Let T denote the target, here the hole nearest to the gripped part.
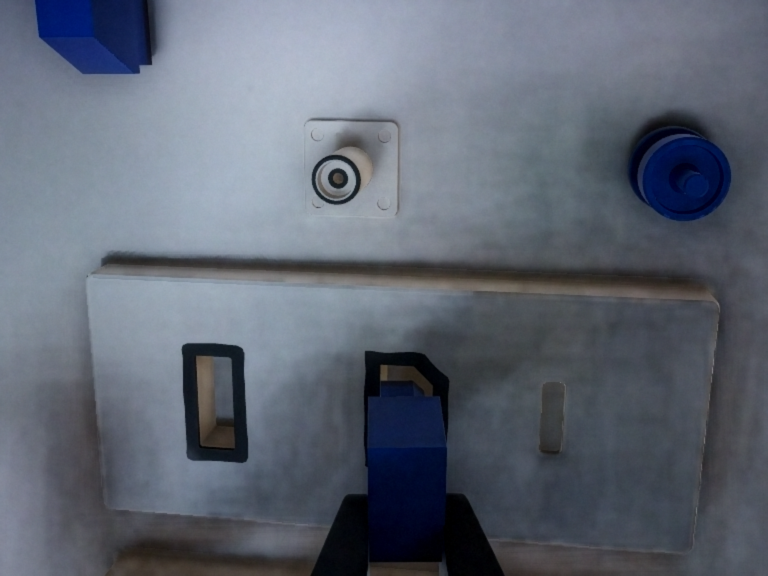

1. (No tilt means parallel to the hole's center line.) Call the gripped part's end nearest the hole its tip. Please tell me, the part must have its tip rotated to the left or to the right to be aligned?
To the right.
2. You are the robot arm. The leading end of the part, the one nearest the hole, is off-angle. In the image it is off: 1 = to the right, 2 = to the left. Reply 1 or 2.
2
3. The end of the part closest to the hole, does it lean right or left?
It leans left.
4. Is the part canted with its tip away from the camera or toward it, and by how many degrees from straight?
Tip toward the camera, 4°
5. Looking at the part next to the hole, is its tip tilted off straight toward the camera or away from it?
Its tip is tilted off toward the camera.
